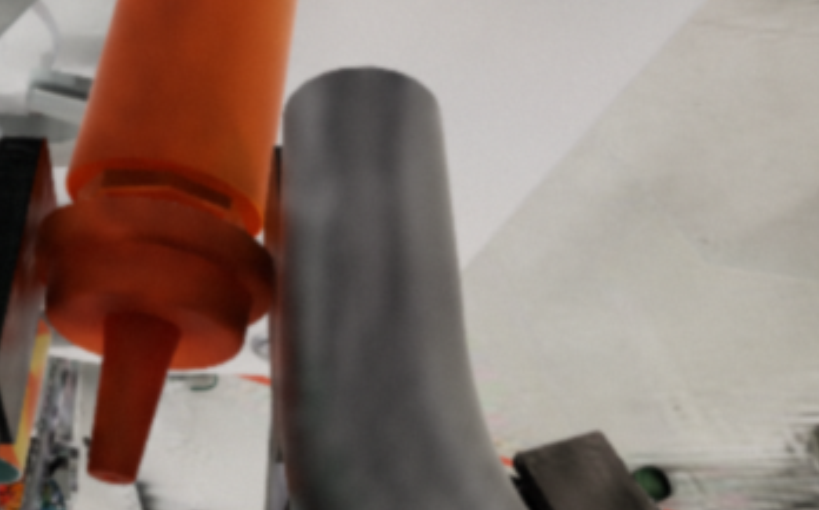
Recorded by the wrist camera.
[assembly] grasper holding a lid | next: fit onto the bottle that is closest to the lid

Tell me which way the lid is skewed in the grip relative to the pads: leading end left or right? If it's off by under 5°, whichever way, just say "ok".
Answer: ok
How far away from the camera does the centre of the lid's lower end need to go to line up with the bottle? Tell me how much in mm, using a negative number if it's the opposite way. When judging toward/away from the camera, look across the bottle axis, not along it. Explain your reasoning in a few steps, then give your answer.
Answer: Leading end at x=154, y=254, bottle at x=158, y=228
Gap along the axis ≈ 13.4 mm
Pushed straight on, it lands at x=166, y=175
Its miss has a component of 53.9 px towards the camera
Scale that way ≈ 2.97 px/mm
Offset = 53.9 / 2.97 = 18.1 mm
Final answer: 18.1
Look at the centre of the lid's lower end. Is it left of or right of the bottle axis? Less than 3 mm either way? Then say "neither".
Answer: neither
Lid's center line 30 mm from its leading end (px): x=124, y=472
